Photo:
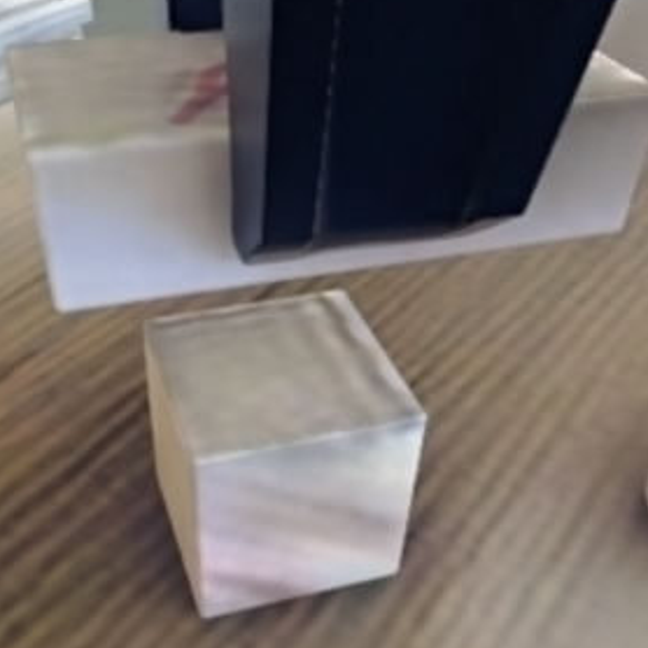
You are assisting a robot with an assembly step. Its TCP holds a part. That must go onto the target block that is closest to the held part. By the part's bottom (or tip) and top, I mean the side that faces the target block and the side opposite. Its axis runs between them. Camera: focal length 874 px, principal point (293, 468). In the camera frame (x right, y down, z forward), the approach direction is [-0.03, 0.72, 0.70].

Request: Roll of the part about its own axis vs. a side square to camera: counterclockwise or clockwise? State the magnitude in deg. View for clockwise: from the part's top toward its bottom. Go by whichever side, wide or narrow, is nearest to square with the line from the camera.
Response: counterclockwise, 19.5°
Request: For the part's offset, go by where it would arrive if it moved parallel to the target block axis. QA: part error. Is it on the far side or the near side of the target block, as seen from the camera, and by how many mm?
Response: Far side, 3.0 mm
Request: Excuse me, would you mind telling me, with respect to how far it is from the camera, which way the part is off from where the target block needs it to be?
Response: Too far from the camera
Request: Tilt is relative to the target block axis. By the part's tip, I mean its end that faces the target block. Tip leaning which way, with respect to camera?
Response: Toward the camera.
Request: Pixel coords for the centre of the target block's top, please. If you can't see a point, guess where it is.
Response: (276, 363)
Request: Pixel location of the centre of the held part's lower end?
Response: (316, 207)
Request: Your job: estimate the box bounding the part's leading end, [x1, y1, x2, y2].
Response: [28, 130, 623, 316]
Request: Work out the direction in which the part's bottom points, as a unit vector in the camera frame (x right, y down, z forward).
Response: [-0.02, 0.74, 0.68]
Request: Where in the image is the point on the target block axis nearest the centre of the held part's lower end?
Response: (279, 219)
